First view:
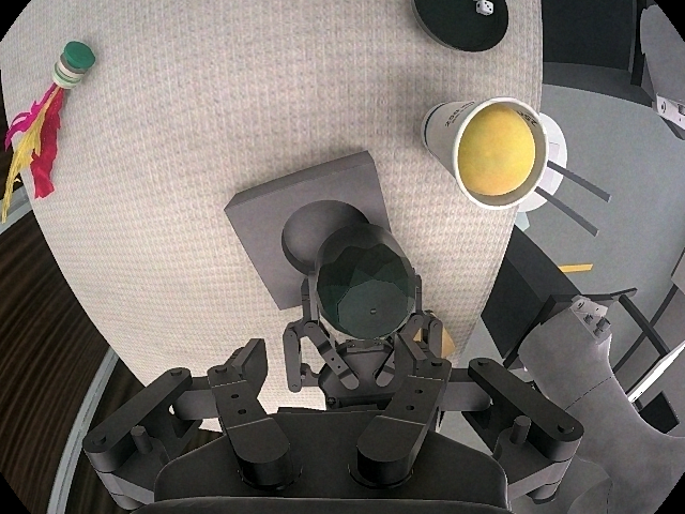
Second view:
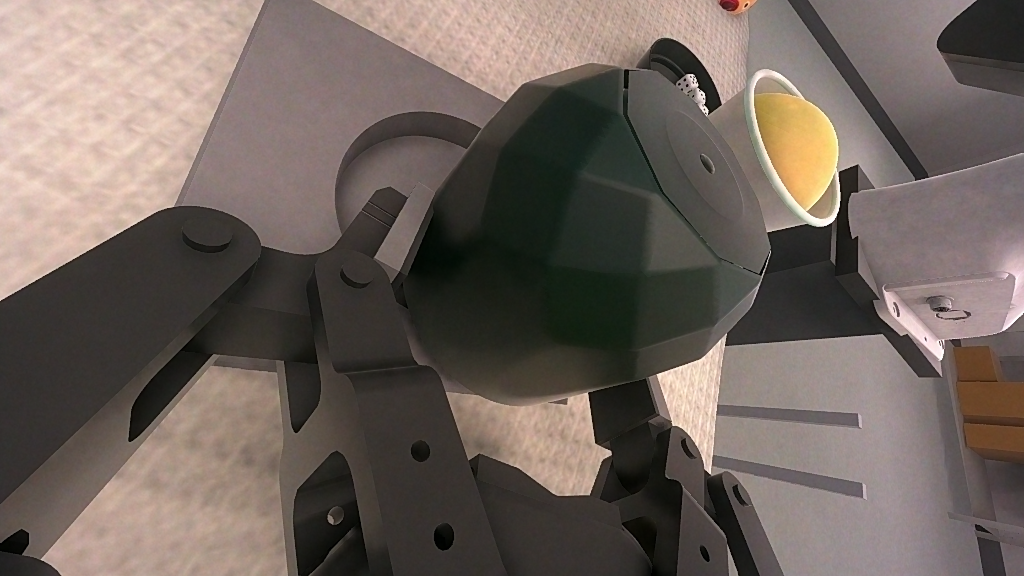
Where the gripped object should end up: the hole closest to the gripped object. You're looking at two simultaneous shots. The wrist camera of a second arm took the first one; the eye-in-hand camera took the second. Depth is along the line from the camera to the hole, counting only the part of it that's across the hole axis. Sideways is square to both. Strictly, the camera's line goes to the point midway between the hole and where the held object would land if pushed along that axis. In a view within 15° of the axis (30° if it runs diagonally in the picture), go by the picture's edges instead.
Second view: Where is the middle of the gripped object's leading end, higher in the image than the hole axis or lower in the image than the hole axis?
Lower

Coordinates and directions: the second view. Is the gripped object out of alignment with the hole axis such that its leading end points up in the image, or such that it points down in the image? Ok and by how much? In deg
Down, 4.0 degrees

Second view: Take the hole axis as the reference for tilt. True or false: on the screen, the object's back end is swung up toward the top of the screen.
True

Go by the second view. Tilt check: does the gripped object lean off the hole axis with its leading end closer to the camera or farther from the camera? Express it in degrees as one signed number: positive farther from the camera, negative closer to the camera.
-9.9

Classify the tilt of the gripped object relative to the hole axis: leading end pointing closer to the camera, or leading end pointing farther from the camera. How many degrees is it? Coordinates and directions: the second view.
Closer, 9.9 degrees
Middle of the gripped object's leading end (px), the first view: x=360, y=266
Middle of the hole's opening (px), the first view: x=327, y=243
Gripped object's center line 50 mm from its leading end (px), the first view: x=369, y=297
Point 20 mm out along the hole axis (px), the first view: x=327, y=256
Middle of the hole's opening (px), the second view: x=457, y=212
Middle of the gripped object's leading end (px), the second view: x=514, y=287
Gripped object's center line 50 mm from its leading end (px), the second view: x=636, y=207
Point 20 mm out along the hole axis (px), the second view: x=480, y=186
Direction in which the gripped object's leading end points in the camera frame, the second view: [-0.55, 0.36, 0.75]
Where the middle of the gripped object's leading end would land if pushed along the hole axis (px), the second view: x=501, y=292
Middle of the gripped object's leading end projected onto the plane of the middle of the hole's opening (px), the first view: x=359, y=260

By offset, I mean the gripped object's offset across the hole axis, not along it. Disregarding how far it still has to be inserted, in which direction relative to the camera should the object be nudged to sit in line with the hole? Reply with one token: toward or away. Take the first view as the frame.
toward

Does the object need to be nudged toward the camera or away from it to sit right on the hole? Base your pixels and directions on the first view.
Toward it

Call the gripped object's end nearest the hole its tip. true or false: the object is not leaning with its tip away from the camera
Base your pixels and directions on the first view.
false

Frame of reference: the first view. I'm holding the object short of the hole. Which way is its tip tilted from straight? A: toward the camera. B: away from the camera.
B
